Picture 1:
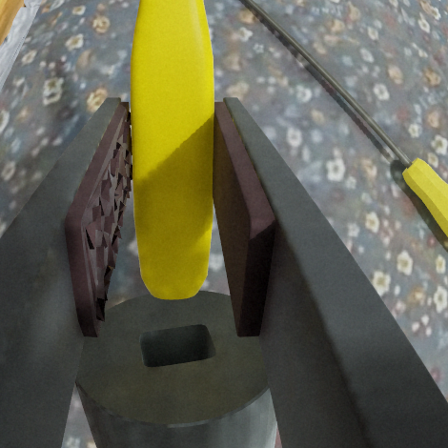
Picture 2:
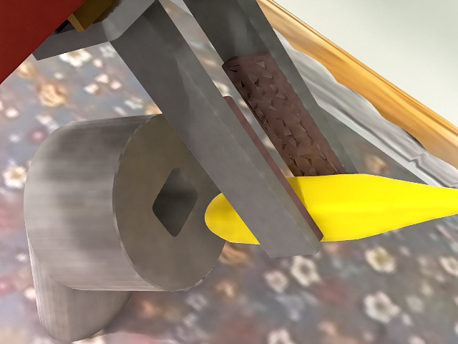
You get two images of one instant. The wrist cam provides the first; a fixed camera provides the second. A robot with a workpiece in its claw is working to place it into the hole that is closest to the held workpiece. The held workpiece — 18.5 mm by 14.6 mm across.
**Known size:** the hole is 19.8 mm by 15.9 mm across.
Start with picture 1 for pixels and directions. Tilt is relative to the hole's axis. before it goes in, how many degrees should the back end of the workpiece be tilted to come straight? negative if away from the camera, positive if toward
-4.2°

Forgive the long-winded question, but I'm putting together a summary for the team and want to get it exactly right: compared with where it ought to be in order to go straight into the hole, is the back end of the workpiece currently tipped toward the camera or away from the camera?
Toward

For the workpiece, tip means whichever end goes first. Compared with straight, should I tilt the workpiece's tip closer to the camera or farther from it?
Closer to the camera.

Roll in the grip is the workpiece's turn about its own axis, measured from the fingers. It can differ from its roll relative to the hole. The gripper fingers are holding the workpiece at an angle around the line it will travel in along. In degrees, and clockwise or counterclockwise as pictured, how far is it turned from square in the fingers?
2.8 degrees, counterclockwise

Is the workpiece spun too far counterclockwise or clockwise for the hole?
Clockwise

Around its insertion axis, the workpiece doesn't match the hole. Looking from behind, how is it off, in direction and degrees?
Clockwise by 5.9°

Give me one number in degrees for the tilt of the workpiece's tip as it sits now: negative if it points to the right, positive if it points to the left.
+3.5°

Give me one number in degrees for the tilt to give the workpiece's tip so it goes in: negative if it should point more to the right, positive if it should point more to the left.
-3.5°

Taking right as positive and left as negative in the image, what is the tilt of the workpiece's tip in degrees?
-3.5°

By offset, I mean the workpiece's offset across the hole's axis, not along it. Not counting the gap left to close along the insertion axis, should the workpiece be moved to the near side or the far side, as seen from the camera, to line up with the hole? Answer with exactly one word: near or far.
near

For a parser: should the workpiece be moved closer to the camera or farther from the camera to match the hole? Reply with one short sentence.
It should be moved closer to the camera.

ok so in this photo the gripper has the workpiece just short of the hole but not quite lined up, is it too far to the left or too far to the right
too far to the right

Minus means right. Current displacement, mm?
-0.8 mm
